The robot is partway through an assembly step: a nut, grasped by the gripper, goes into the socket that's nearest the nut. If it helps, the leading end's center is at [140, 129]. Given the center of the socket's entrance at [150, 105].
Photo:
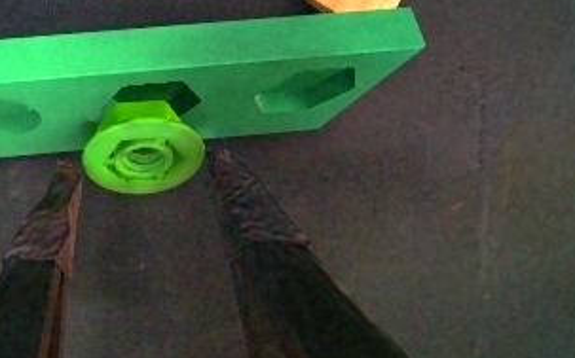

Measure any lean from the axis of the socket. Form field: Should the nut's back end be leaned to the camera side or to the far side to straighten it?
The back end should be leaned 20° to the far side.
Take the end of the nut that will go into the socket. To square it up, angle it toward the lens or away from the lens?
Toward the lens
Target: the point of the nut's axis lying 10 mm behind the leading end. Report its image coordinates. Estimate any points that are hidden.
[143, 155]
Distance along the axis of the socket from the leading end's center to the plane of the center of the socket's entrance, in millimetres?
7.6 mm
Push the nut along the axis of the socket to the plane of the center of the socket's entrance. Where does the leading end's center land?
[137, 107]
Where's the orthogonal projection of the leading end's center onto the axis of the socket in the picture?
[153, 128]
